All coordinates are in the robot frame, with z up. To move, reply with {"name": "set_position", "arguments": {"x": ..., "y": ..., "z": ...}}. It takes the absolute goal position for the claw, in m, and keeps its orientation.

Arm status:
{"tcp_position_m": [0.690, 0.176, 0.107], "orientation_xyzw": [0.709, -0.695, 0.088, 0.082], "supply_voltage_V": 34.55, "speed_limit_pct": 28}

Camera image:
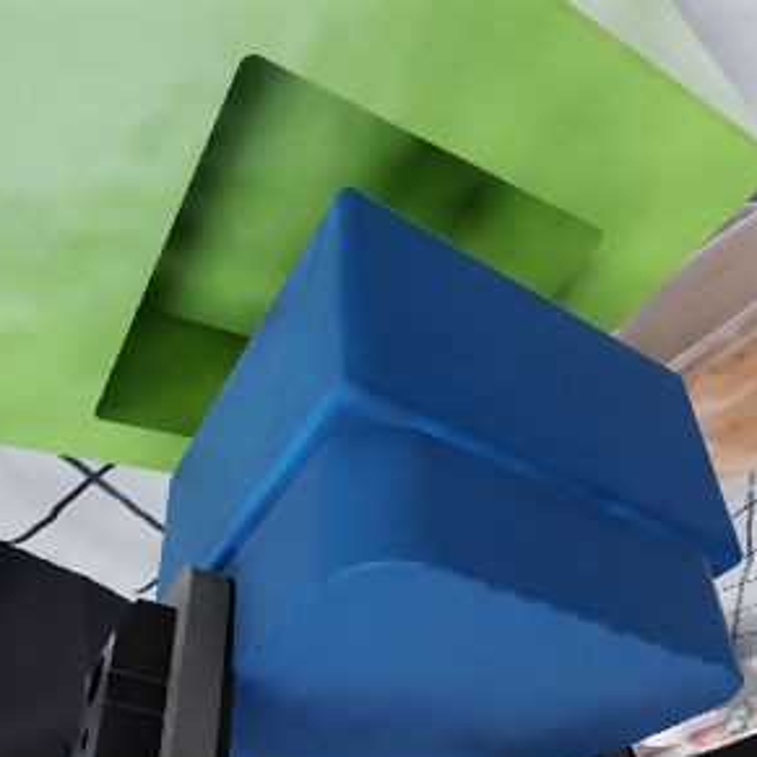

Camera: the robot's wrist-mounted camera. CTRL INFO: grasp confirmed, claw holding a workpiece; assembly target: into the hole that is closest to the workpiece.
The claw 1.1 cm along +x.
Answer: {"name": "set_position", "arguments": {"x": 0.701, "y": 0.176, "z": 0.107}}

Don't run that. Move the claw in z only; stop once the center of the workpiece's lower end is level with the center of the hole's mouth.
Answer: {"name": "set_position", "arguments": {"x": 0.690, "y": 0.176, "z": 0.090}}
